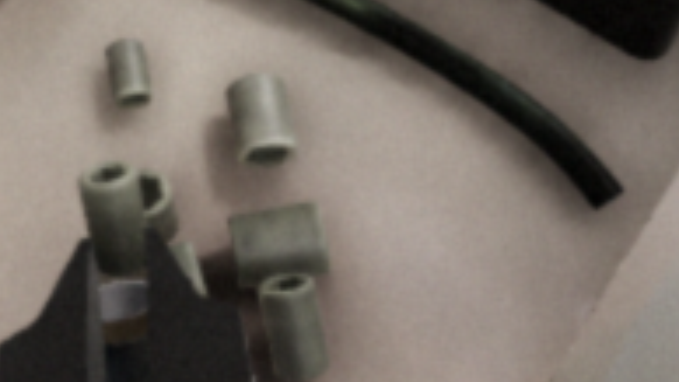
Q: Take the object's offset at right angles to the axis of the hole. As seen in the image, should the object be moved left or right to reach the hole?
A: Left

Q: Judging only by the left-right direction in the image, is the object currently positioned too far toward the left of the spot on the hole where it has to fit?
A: No

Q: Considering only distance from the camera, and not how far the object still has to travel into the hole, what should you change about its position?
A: Move it farther from the camera
